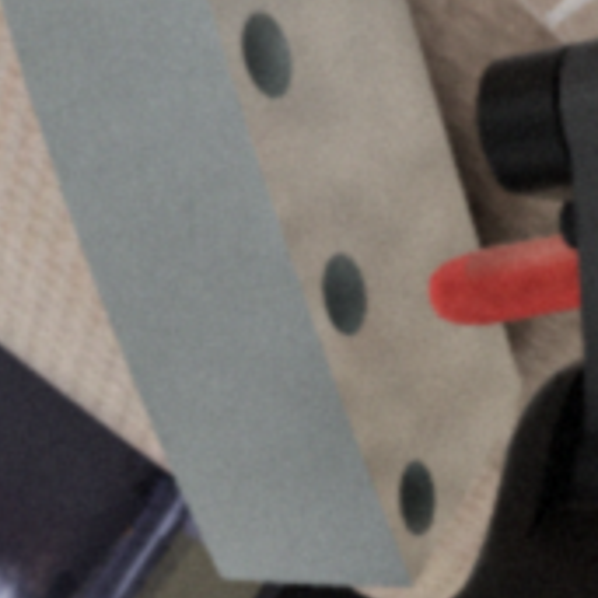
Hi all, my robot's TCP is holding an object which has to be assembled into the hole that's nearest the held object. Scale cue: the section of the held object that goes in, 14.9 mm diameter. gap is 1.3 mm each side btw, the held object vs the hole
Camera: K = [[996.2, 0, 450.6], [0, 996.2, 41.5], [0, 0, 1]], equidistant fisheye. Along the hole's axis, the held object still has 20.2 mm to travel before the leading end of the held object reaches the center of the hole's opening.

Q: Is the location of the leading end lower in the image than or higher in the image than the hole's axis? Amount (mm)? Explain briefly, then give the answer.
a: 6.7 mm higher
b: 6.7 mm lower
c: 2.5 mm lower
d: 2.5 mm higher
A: Leading end at (438, 294), hole at (345, 294)
Gap along the axis ≈ 20.2 mm
Pushed straight in, it lands at (350, 305)
Its miss has a component of 12.1 px down in the image
Scale that way ≈ 4.81 px/mm
Offset = 12.1 / 4.81 = 2.5 mm
=> c

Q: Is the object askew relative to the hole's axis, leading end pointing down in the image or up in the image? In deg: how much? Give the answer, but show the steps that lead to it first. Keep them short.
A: Leading end at (438, 294)
20 mm back along its center line: (533, 279)
If it were straight, that would be at (532, 281)
The difference has a component of 1.7 px up in the image
At about 5.2 px/mm, that's 1.7 / 5.2 = 0.3 mm
Its tail end leans asin(0.3 / 20) = 1° that way, so its leading end points down in the image
=> down, 1 degree

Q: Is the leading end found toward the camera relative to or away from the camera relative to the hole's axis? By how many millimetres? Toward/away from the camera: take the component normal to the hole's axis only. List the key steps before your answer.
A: Leading end at (438, 294), hole at (345, 294)
Gap along the axis ≈ 20.2 mm
Pushed straight in, it lands at (350, 305)
Its miss has a component of 3.8 px away from the camera
Scale that way ≈ 2.44 px/mm
Offset = 3.8 / 2.44 = 1.6 mm
=> away, 1.6 mm
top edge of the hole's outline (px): (339, 252)
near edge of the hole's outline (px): (323, 296)
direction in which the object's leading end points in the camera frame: [-0.91, 0.23, 0.35]
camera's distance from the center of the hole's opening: 20.7 cm
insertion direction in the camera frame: [-0.90, 0.22, 0.37]
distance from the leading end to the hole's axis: 2.9 mm
